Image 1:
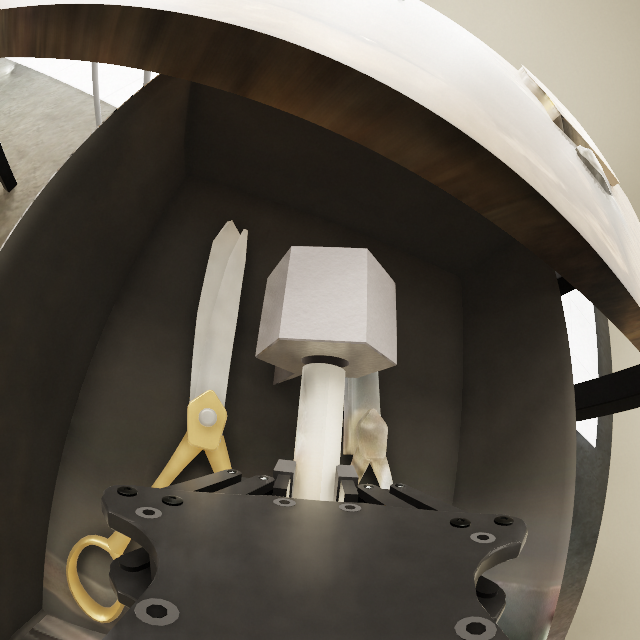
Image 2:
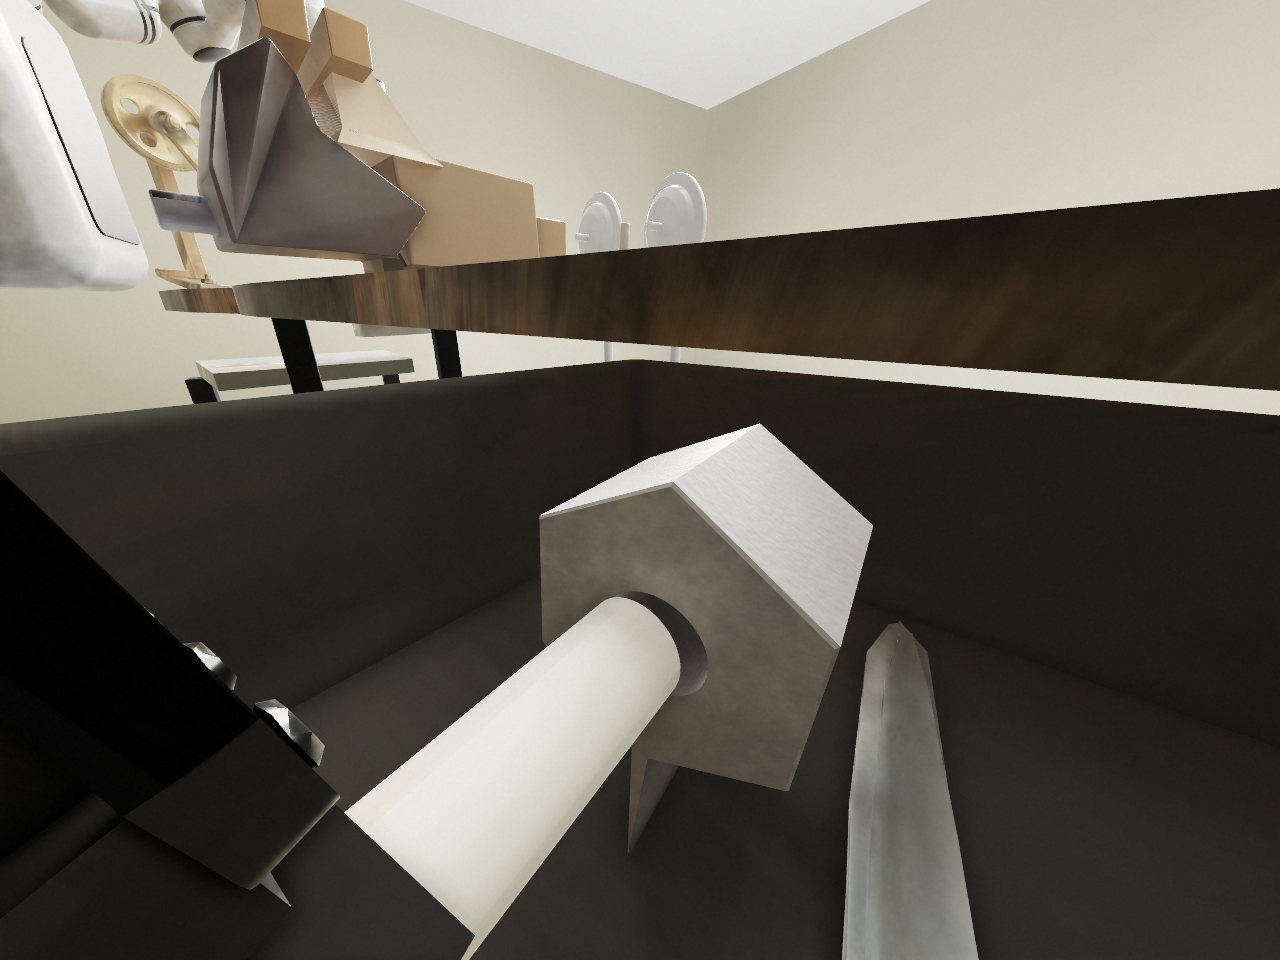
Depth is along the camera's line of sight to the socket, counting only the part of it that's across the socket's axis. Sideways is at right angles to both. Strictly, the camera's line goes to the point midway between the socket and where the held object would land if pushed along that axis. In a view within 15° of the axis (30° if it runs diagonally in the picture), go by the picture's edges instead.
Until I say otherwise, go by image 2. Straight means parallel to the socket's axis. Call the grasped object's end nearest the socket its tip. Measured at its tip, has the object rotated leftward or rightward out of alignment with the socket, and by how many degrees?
Rightward, 2°
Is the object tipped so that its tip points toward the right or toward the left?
Its tip points toward the right.
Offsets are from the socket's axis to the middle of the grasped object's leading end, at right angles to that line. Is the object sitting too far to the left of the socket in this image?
Yes
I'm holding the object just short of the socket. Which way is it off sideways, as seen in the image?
Left.
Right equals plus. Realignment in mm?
2.0 mm
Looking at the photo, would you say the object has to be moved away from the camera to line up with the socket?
Yes
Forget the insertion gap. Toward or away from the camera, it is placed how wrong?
Too much toward the camera
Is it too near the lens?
Yes
